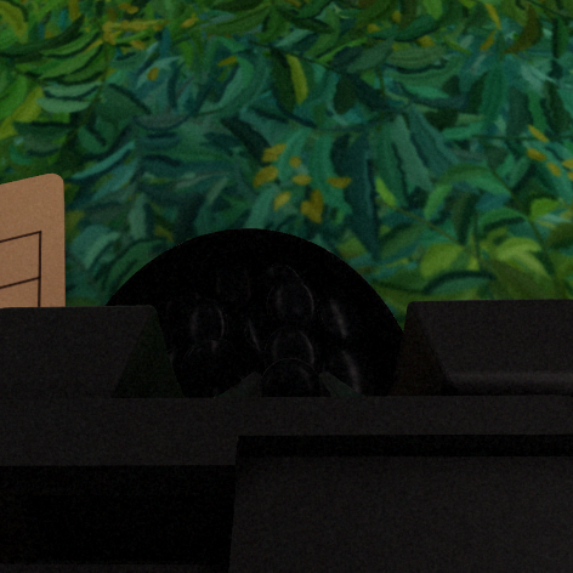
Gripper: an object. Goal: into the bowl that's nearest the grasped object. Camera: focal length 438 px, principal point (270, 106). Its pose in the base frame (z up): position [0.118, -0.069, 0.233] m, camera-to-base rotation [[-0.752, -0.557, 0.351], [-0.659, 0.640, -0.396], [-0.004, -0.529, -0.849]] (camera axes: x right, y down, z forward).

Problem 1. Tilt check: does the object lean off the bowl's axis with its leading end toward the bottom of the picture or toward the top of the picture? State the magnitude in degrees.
Hard to tell from this view: somewhere between 36° up and 14° down. A closer look or another angle would help.
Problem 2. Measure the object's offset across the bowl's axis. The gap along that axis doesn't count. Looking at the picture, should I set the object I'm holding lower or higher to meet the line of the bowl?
lower
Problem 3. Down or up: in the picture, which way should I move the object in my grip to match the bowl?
down
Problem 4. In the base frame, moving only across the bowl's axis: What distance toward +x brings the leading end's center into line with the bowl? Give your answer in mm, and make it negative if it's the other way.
8.6
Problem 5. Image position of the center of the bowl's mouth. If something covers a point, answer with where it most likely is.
(242, 414)
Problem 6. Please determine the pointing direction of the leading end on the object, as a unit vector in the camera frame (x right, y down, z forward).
[0.05, 0.50, 0.86]
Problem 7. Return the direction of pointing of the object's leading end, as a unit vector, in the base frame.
[-0.01, -0.05, -1.00]
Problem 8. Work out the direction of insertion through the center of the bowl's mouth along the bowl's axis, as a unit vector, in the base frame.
[0.00, 0.00, -1.00]
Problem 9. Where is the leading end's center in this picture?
(290, 397)
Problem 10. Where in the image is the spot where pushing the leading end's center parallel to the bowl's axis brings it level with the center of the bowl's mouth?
(289, 395)
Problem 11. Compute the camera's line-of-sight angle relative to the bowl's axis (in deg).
5°
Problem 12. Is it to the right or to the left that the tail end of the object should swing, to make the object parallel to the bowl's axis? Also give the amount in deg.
Can't tell exactly from this view: probably between 12° left and 38° right. A closer look or another angle would help.
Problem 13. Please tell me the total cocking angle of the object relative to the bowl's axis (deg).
3°
